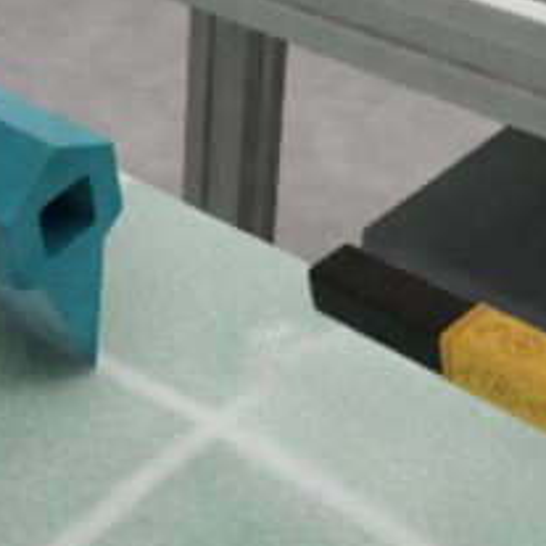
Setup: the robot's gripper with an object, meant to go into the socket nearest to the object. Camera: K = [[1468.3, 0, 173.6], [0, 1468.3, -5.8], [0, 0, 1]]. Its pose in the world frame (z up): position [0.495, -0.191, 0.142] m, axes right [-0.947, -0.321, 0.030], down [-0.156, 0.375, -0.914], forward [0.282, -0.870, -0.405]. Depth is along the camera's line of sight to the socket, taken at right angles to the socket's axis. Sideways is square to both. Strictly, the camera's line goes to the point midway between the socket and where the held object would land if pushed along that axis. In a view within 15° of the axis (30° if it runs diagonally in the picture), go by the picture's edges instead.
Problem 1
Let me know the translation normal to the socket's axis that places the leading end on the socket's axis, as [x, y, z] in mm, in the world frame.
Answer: [3.4, 8.3, -1.6]
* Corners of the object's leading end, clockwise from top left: (302, 267), (345, 237), (352, 280), (310, 311)
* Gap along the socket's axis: 29.1 mm
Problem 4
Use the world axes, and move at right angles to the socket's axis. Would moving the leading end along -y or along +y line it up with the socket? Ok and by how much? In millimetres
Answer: 8.3 mm +y
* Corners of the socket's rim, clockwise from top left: (37, 211), (88, 171), (97, 220), (46, 261)
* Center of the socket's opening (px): (67, 216)
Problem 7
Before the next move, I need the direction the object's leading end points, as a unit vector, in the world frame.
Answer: [0.85, -0.52, -0.12]
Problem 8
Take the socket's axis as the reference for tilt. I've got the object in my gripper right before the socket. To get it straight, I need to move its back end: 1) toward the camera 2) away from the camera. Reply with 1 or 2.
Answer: 2
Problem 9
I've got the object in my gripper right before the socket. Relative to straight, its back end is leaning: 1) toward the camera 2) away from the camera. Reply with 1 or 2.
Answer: 1
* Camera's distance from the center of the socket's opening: 16.6 cm
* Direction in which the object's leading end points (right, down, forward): [-0.64, -0.21, 0.74]
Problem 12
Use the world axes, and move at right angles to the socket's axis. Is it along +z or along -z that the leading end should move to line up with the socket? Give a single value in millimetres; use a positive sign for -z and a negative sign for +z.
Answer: 1.6
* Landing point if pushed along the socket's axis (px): (122, 174)
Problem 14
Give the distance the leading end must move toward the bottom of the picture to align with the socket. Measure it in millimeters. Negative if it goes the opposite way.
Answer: 7.0
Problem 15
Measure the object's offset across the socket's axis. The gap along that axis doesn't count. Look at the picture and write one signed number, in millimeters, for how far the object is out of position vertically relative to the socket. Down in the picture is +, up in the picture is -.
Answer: -7.0 mm
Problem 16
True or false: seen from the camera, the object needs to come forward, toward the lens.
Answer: True
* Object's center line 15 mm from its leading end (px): (439, 329)
